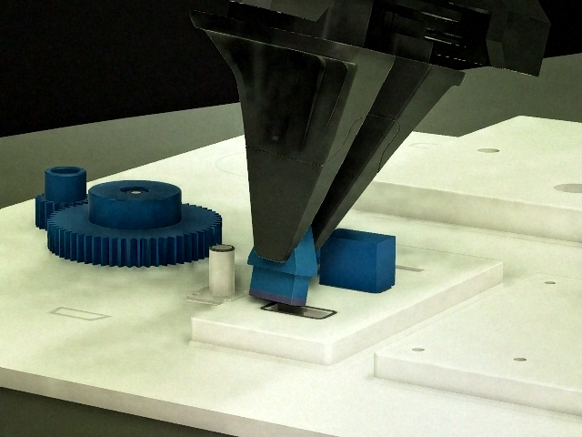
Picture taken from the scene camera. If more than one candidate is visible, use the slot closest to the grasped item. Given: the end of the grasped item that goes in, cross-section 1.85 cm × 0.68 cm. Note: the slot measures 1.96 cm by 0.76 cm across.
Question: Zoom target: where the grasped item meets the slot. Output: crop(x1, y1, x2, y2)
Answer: crop(210, 190, 380, 360)
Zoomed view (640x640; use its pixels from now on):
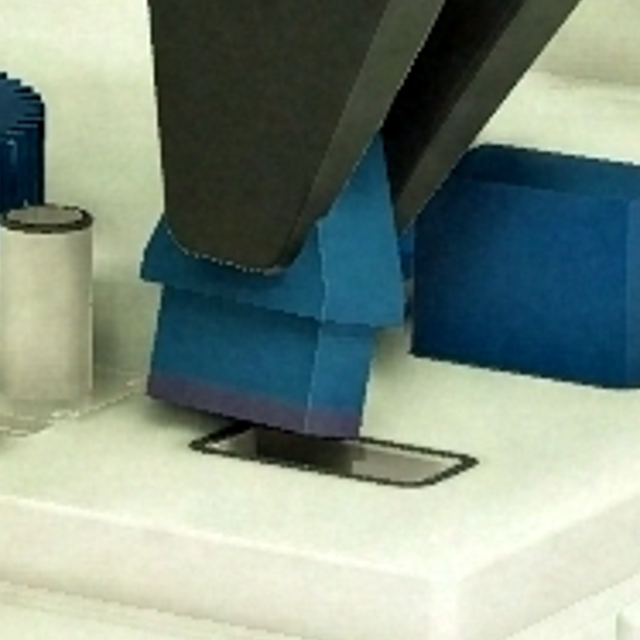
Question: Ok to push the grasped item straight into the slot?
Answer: Not yet. Swing the grasped item's tail end 9° left and 12° towards the camera, pivoting on its lower end. Turn it 12° counterclockwise, as seen from its tail end. Shift the grasped item 0.68 cm right and 0.47 cm towards the camera. Then guide it straight in.
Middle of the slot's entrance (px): (333, 453)
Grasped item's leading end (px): (251, 418)
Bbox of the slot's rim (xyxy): [208, 425, 459, 481]
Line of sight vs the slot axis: 74°
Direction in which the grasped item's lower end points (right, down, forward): [-0.16, 0.99, 0.03]
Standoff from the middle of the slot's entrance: 0.16 cm
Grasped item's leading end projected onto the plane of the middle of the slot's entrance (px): (251, 436)
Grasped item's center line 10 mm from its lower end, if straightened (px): (252, 300)
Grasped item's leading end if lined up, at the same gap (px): (333, 434)
